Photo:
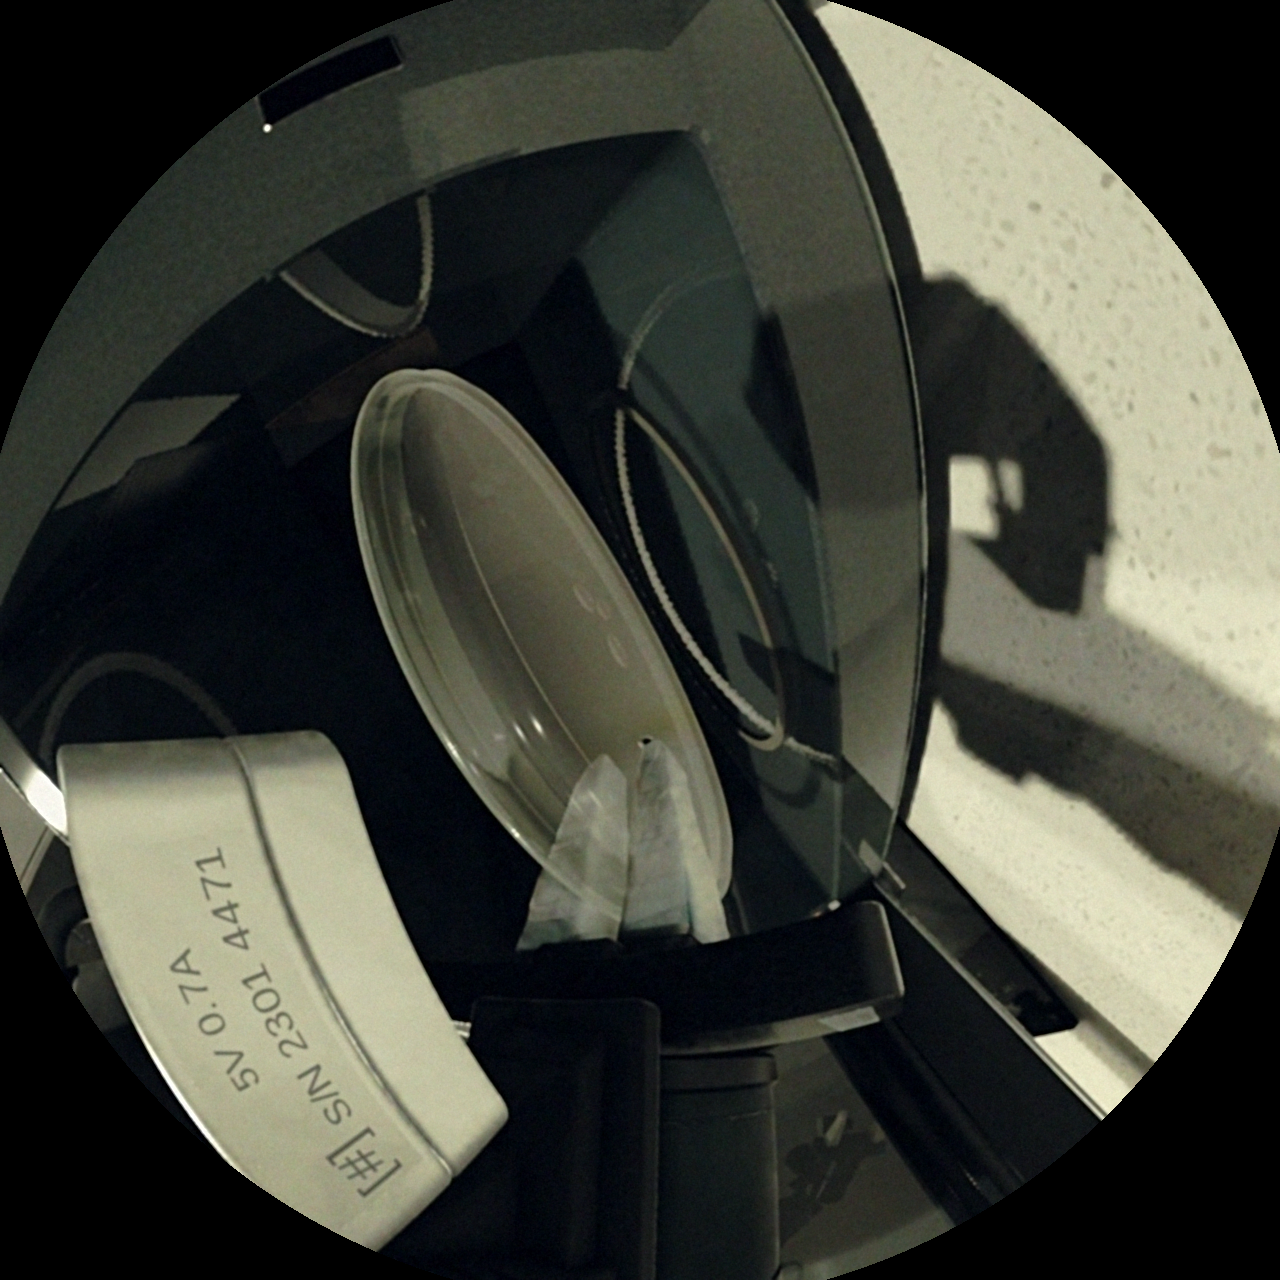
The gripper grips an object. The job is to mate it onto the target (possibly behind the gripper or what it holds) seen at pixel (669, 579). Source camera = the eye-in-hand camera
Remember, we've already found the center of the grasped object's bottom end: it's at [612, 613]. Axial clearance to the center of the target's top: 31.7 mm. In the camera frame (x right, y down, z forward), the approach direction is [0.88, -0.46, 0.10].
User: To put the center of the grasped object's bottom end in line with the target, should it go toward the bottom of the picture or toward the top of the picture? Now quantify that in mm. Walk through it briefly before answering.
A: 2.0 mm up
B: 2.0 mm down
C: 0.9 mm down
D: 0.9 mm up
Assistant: Leading end at [612, 613], target at [669, 579]
Gap along the axis ≈ 31.7 mm
Pushed straight on, it lands at [671, 582]
Its miss has a component of 4.1 px toward the bottom of the picture
Scale that way ≈ 2.08 px/mm
Offset = 4.1 / 2.08 = 2.0 mm
=> A

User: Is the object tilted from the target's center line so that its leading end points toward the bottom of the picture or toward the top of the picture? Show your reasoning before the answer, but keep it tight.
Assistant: Leading end at [612, 613]
10 mm back along its center line: [594, 623]
If it were straight, that would be at [594, 622]
The difference has a component of 0.6 px toward the bottom of the picture
At about 2.11 px/mm, that's 0.6 / 2.11 = 0.3 mm
Its back end leans asin(0.3 / 10) = 2° that way, so its leading end points toward the top of the picture
=> up

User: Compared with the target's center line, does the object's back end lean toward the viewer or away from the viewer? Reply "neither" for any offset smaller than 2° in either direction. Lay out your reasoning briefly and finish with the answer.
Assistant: If it were straight, the object would be seen about 86° from end-on
It's seen about 100° from end-on
Its back end leans 100 - 86 = 14° away from the viewer, so its leading end points toward the viewer
=> away
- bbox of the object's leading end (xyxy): [432, 377, 734, 880]
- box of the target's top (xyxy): [583, 395, 785, 750]
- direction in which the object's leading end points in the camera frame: [0.87, -0.47, -0.14]
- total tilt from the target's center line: 14°
